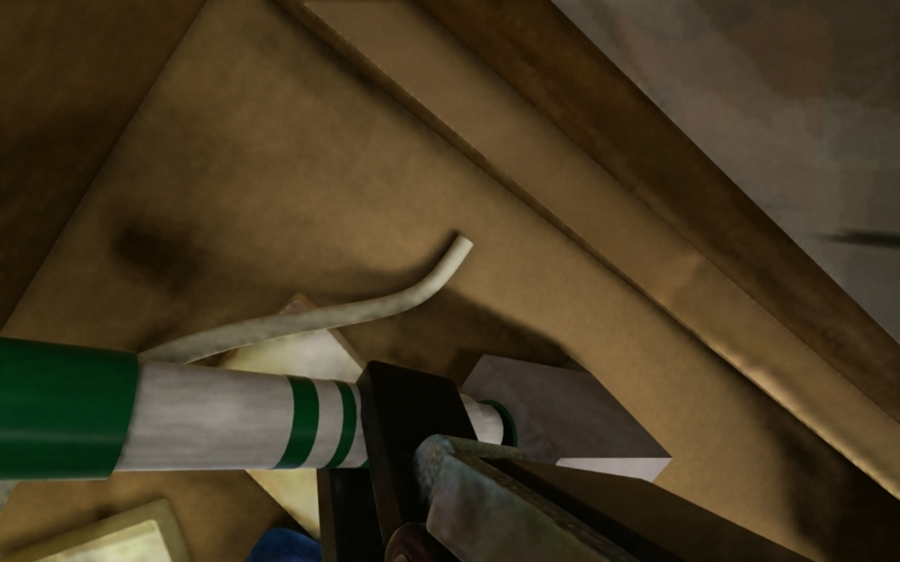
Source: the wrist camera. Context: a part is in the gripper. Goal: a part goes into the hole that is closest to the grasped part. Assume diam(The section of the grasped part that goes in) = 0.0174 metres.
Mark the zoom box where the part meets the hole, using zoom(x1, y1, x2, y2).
zoom(270, 252, 580, 562)
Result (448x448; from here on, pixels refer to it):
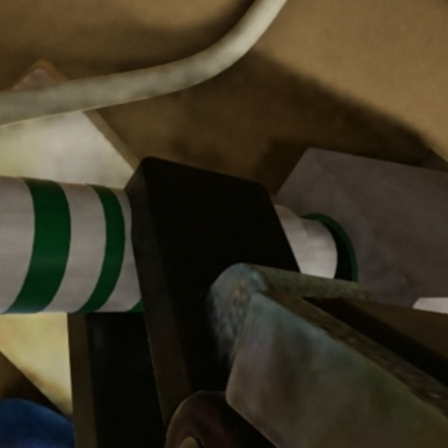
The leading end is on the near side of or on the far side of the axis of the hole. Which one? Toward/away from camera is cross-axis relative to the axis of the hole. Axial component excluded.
Near side
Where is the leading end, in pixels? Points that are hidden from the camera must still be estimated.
(310, 257)
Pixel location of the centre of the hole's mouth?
(313, 273)
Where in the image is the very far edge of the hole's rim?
(277, 271)
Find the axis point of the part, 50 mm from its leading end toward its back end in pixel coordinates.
(53, 245)
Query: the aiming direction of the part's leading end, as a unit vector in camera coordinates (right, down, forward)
[0.75, 0.22, 0.63]
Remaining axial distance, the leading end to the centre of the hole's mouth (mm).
2 mm
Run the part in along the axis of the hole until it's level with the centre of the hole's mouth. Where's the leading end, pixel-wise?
(319, 258)
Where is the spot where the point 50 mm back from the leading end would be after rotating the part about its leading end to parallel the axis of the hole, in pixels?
(54, 245)
